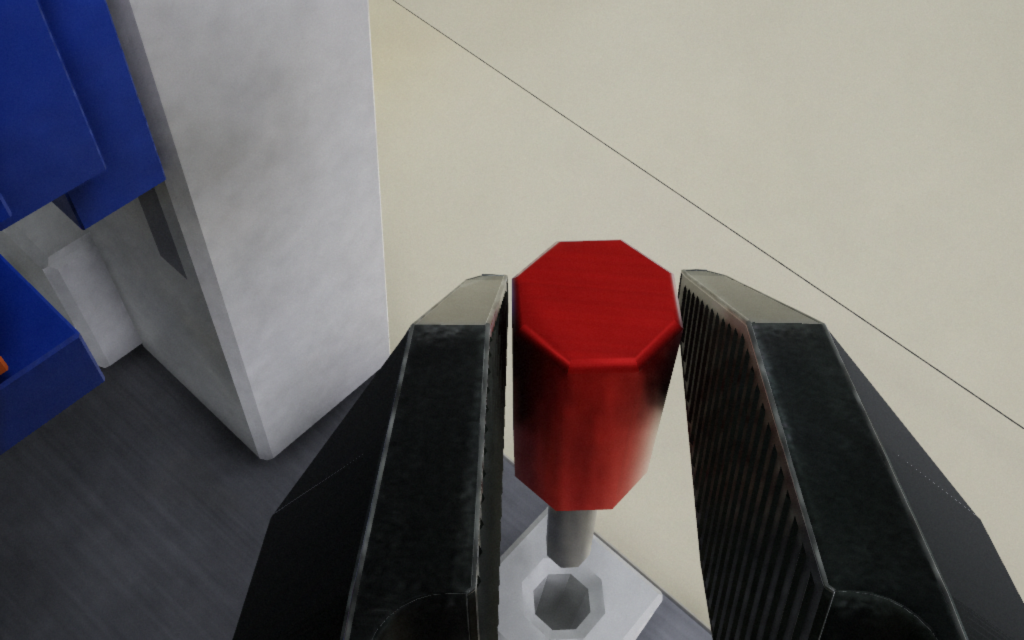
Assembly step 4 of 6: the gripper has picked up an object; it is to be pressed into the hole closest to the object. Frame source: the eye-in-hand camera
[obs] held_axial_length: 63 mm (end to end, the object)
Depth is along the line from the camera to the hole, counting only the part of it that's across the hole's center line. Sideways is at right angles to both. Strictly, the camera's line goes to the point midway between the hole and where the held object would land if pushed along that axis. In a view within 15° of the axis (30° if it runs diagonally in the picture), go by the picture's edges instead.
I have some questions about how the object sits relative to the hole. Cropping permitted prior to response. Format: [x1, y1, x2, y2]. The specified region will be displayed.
[450, 420, 670, 640]
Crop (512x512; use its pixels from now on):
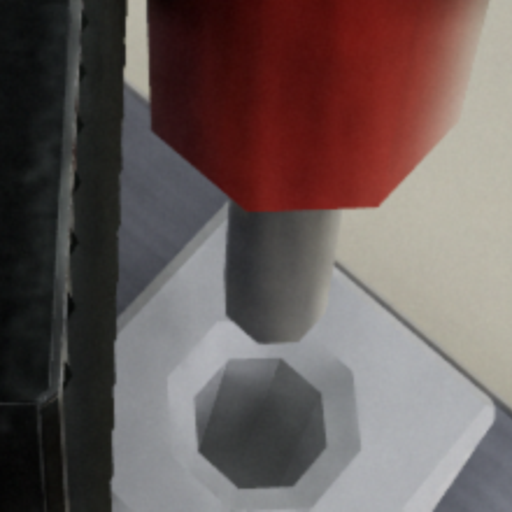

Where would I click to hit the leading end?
(271, 325)

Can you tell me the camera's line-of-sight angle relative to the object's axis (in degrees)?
21.4

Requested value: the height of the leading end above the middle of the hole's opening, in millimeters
16.1

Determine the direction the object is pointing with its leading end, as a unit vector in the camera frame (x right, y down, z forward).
[0.01, 0.59, 0.81]

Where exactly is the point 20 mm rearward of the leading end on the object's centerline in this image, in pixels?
(286, 189)

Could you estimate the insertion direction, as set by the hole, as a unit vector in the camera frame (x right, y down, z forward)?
[-0.08, 0.56, 0.82]

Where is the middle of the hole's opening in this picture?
(263, 412)

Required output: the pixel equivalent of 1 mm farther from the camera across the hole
14.3

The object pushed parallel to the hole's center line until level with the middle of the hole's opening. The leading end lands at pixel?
(241, 406)

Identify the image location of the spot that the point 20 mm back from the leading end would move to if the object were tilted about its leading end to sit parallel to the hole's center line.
(316, 198)

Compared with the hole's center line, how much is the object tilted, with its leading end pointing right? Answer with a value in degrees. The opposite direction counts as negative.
4.9
